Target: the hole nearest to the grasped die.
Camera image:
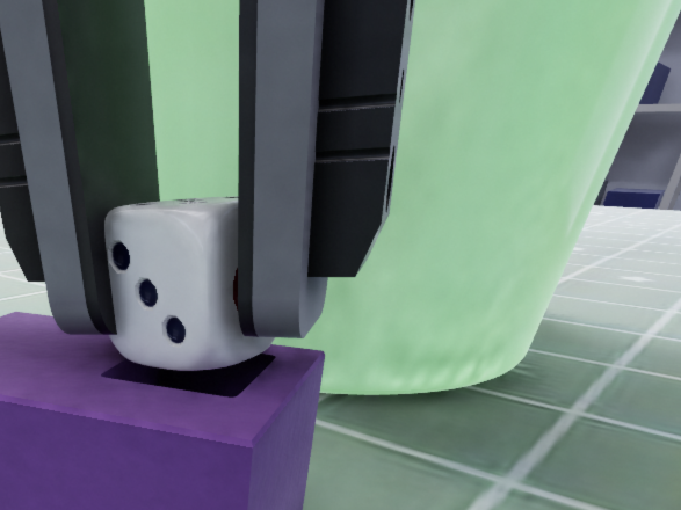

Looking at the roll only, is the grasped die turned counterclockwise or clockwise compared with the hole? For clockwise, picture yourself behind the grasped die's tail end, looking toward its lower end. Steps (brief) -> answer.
Across its lower end, its midline runs from [148, 345] to [252, 360]
Matched to the hole, that would run from [138, 350] to [260, 355]
So it's rolled about 16° clockwise
So: clockwise
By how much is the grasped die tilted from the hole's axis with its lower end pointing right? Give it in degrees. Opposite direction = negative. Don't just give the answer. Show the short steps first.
Lower end at [197, 352]
10 mm back along its center line: [192, 270]
If it were straight, that would be at [199, 271]
The difference has a component of 6.4 px left
At about 8.11 px/mm, that's 6.4 / 8.11 = 0.8 mm
Its tail end leans asin(0.8 / 10) = 5° that way, so its lower end points right
So: 5
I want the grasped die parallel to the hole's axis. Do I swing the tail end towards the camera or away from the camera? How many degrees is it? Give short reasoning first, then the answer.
Lower end at [197, 352]
10 mm back along its center line: [192, 270]
If it were straight, that would be at [199, 271]
The difference has a component of 0.5 px away from the camera
At about 1.46 px/mm, that's 0.5 / 1.46 = 0.3 mm
Its tail end leans asin(0.3 / 10) = 2° that way, so its lower end points towards the camera
So: towards, 2°
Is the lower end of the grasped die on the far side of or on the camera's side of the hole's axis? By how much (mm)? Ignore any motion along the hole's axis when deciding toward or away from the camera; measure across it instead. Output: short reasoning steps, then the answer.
Lower end at [197, 352], hole at [192, 365]
Gap along the axis ≈ 1.2 mm
Pushed straight in, it lands at [197, 362]
Its miss has a component of 3.3 px away from the camera
Scale that way ≈ 2.34 px/mm
Offset = 3.3 / 2.34 = 1.4 mm
So: far side, 1.4 mm
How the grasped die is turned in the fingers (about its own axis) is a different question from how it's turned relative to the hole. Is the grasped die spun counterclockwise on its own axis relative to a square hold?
no
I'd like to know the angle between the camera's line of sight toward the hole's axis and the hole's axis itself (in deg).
73°
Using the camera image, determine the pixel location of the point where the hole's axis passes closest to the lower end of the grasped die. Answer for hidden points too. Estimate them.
[192, 355]
